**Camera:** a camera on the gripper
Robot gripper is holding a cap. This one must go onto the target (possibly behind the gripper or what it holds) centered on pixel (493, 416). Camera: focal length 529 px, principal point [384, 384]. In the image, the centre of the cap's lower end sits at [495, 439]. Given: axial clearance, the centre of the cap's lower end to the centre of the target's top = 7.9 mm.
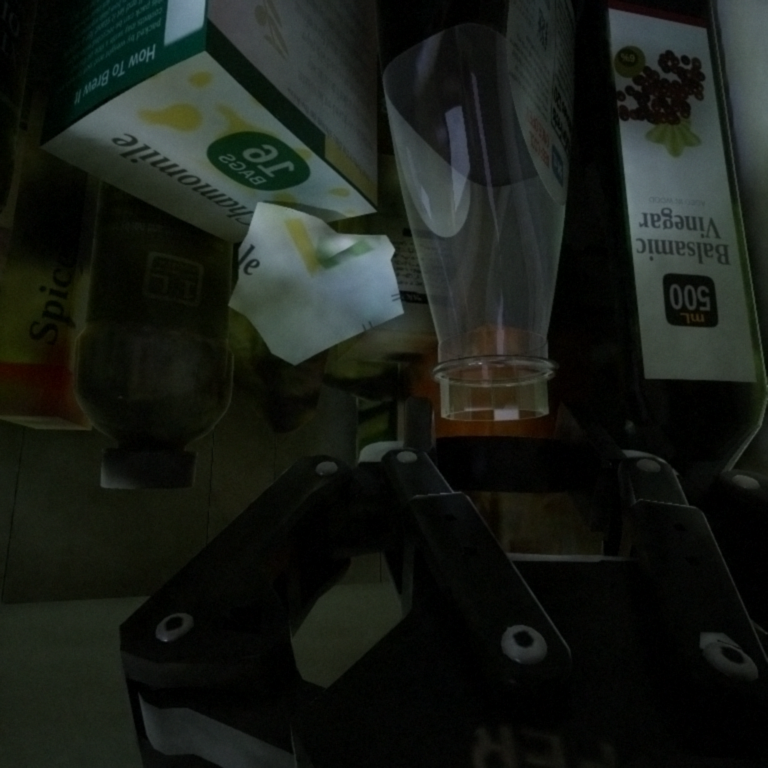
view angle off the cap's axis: 86.5°
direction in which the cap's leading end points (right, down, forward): [0.02, -0.99, 0.16]
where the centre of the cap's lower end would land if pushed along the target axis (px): [494, 413]
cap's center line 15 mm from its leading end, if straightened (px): [497, 490]

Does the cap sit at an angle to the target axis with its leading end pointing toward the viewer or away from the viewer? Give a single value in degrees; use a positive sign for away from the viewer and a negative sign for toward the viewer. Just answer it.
-0.7

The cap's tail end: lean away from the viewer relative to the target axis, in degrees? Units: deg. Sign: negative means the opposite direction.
0.7

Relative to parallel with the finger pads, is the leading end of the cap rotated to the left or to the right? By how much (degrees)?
left, 0.8°

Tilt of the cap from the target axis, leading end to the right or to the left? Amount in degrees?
right, 0.6°

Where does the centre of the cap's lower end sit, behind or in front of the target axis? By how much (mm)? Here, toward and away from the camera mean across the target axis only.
Unclear from this view: probably between 9 mm in front and 3 mm behind. A closer look or another angle would help.

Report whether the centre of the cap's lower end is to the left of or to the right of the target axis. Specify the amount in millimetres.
0 mm
